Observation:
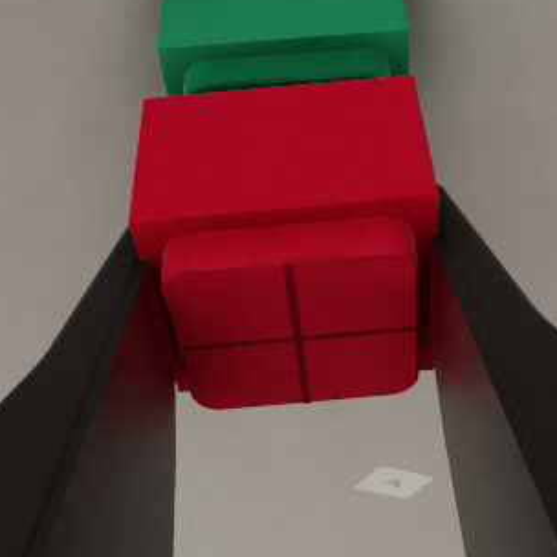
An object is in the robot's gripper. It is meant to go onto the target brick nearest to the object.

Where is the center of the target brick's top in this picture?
(293, 153)
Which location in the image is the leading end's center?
(290, 180)
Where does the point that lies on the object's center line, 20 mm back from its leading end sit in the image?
(296, 308)
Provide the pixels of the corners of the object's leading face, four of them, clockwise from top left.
(143, 97), (413, 73), (414, 249), (185, 270)
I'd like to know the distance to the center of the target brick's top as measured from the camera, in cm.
12.6 cm
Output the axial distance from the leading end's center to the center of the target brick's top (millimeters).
6 mm
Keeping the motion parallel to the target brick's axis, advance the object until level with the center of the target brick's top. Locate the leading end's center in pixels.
(288, 148)
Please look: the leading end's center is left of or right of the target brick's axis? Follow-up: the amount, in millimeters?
Left, 1 mm
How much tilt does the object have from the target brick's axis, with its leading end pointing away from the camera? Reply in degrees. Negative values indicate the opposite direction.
2.7
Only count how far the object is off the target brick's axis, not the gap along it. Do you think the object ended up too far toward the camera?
Yes
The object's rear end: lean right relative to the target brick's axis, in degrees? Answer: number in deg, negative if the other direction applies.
0.6
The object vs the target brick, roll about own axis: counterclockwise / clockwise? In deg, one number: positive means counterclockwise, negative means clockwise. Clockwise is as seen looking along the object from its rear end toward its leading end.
0.7
